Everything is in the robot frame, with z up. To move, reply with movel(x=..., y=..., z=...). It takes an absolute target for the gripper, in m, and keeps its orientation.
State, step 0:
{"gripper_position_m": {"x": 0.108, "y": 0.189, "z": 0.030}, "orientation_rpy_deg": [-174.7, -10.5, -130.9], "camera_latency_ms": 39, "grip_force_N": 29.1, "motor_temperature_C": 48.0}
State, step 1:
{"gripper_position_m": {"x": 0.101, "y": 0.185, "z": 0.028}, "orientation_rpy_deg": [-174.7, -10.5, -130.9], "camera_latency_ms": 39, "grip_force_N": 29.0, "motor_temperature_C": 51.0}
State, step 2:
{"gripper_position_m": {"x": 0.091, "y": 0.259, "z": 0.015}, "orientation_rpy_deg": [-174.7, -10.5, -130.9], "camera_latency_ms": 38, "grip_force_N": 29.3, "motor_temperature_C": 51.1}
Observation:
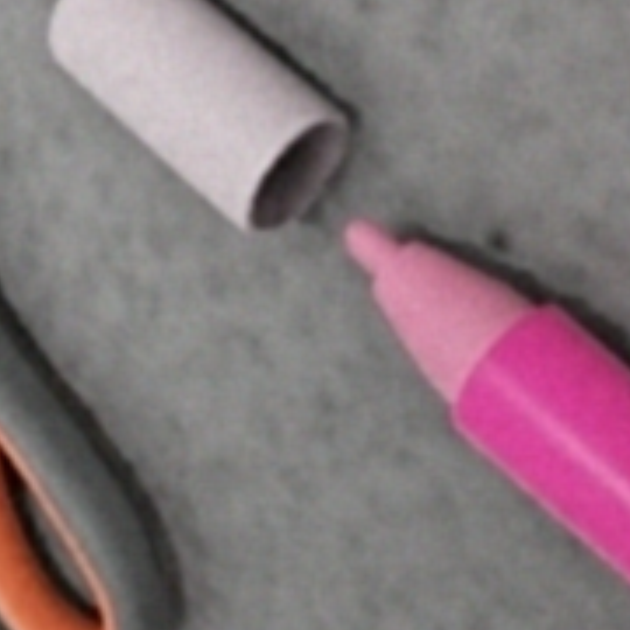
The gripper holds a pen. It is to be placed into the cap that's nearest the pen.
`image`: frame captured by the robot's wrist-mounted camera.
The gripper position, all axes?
{"x": 0.091, "y": 0.259, "z": 0.015}
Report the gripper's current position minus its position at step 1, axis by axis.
{"x": -0.010, "y": 0.074, "z": -0.013}
